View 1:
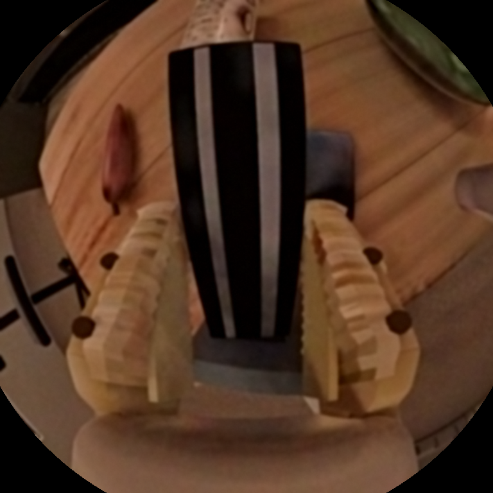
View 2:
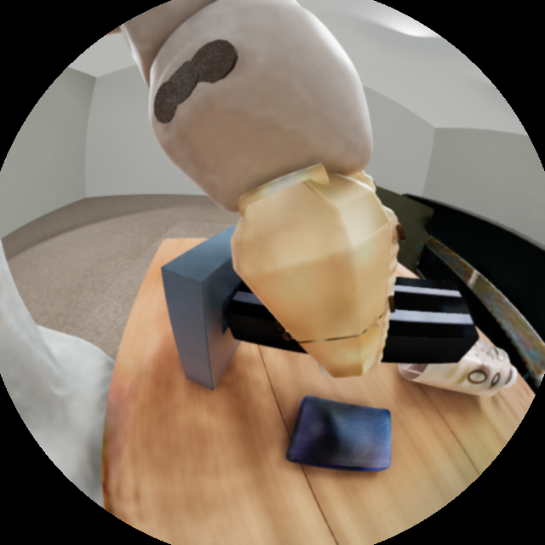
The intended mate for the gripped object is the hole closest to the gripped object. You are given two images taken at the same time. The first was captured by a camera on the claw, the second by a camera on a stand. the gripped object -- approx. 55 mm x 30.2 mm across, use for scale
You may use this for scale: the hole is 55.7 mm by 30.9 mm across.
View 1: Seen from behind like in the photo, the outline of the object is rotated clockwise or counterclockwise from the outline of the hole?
counterclockwise
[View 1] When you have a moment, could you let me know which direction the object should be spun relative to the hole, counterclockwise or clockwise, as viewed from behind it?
Clockwise
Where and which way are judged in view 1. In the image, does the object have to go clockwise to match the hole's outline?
Yes.
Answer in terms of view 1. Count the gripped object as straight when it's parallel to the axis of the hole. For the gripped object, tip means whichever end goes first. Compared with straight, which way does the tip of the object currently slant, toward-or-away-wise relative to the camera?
Away from the camera
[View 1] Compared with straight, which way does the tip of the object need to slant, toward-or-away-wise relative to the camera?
Toward the camera
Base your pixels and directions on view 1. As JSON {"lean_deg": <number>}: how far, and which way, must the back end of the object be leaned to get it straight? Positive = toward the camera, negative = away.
{"lean_deg": -12.9}
